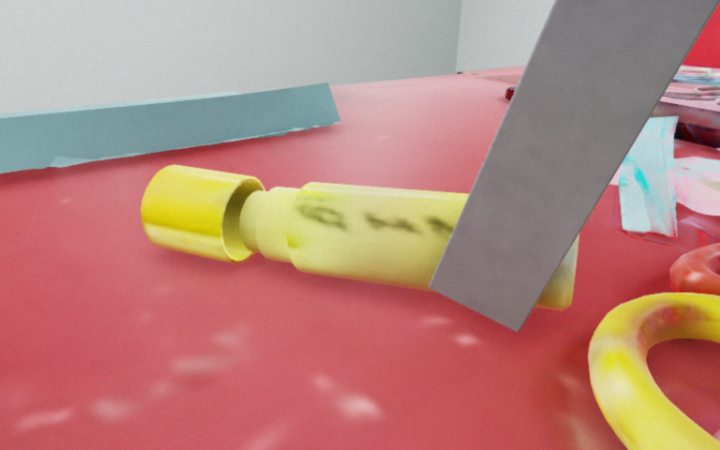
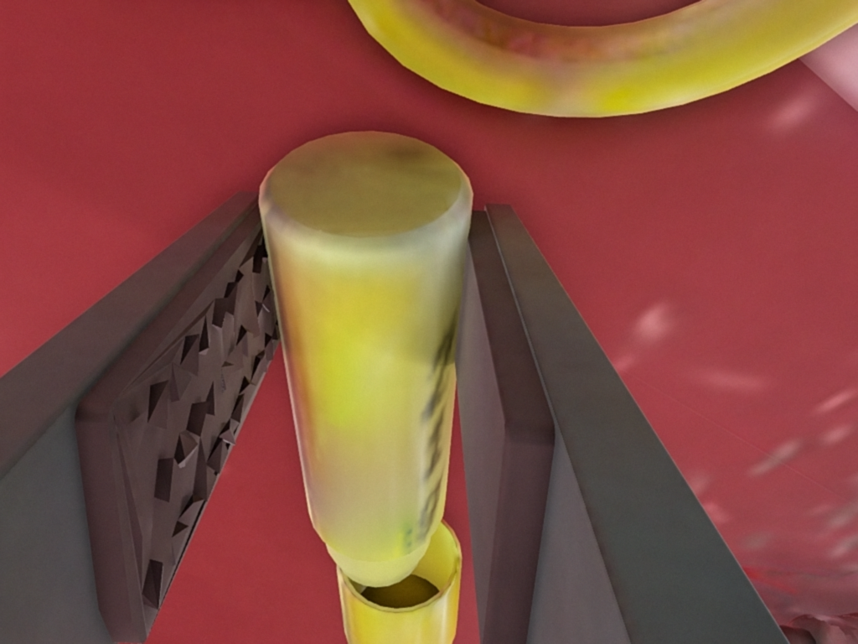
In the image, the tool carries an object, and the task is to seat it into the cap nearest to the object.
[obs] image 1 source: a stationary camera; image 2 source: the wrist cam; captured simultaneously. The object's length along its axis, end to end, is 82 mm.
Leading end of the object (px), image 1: (257,221)
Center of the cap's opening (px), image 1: (245,220)
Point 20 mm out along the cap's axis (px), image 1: (311,232)
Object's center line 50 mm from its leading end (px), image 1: (432,241)
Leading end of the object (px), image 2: (378,544)
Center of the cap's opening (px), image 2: (399,556)
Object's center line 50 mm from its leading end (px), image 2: (372,371)
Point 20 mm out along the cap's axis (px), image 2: (397,492)
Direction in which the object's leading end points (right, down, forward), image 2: [-0.03, 0.72, 0.70]
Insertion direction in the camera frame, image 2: [-0.01, 0.77, 0.64]
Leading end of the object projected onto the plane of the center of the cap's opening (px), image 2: (378,547)
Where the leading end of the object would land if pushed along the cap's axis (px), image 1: (253,220)
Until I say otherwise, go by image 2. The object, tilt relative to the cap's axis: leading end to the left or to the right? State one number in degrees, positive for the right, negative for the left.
-1
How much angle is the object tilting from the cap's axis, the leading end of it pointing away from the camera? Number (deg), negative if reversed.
5
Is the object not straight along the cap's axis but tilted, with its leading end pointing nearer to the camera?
No
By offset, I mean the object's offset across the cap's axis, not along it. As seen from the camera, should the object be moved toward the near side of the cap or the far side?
near
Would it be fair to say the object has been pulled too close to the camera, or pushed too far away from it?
pushed
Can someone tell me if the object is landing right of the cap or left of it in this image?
It's landing left of it.
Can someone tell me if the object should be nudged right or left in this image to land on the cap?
It should be nudged right.
